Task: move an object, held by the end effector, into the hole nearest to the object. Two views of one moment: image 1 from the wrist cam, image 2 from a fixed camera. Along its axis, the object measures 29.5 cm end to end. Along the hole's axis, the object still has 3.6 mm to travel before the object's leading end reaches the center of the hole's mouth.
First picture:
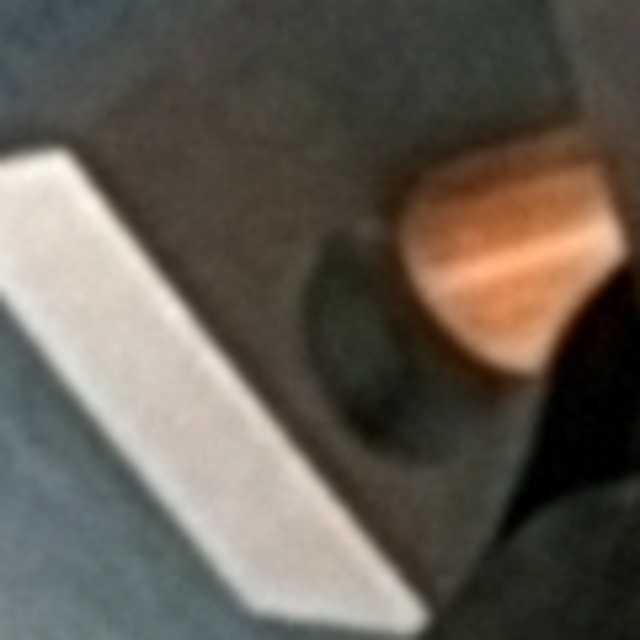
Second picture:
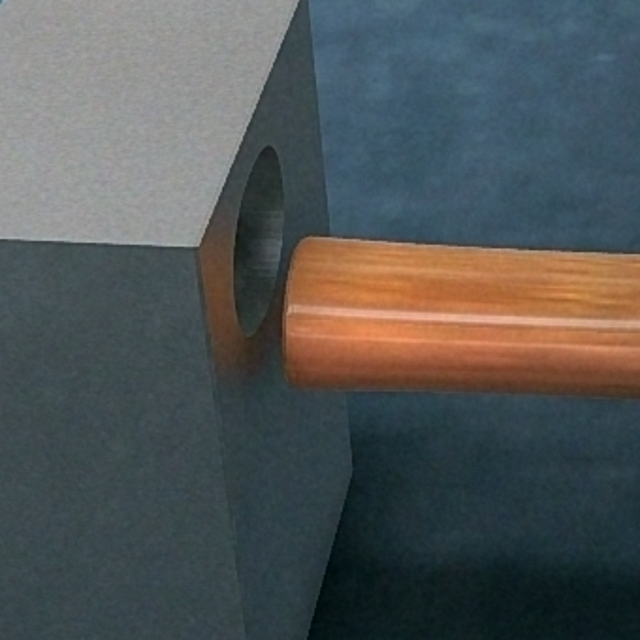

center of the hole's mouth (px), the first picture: [400, 345]
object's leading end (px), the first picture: [483, 269]
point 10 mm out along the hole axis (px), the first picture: [442, 343]
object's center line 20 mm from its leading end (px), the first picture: [569, 242]
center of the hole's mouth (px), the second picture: [259, 240]
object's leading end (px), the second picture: [291, 312]
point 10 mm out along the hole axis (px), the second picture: [324, 243]
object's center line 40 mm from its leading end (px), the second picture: [555, 321]
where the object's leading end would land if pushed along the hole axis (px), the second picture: [269, 311]
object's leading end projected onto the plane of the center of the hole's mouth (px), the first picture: [468, 270]
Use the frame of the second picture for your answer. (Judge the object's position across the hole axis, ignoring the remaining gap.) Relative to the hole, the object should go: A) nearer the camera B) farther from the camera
A
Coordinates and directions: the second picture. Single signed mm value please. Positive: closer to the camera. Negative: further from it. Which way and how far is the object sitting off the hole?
-8.7
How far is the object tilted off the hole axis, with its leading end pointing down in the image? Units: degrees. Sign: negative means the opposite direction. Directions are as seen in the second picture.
1
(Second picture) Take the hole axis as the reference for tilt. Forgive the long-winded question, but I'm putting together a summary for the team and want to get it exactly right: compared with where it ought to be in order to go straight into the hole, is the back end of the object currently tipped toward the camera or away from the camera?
Away
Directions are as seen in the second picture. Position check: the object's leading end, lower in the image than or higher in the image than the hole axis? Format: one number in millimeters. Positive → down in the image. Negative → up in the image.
10.8
